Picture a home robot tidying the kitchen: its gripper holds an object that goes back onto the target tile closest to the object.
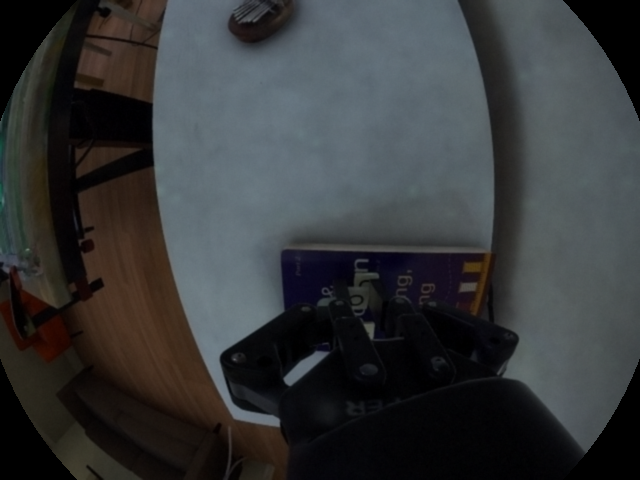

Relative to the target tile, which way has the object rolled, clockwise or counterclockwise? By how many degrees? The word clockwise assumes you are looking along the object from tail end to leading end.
1.9° clockwise
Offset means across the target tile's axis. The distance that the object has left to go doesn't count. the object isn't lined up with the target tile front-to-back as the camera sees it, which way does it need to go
forward, toward the camera
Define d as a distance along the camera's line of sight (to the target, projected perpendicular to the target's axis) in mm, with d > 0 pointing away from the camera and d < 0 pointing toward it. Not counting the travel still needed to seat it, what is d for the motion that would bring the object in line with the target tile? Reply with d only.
-1.9
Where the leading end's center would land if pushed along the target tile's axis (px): x=354, y=289
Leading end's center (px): x=355, y=296
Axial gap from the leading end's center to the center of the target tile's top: 12.1 mm
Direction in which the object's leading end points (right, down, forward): [0.00, -0.42, 0.91]
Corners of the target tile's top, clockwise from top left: x=354, y=274, x=379, y=274, x=377, y=296, x=353, y=296
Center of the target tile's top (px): x=366, y=285
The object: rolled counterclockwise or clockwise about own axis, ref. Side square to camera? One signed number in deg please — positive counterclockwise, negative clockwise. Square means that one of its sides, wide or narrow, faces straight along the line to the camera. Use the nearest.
-14.8
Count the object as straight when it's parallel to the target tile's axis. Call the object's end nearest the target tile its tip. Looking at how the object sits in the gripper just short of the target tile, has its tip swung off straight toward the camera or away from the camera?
Its tip has swung 11.3° toward the camera.
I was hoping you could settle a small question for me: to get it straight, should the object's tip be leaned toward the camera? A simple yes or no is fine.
No
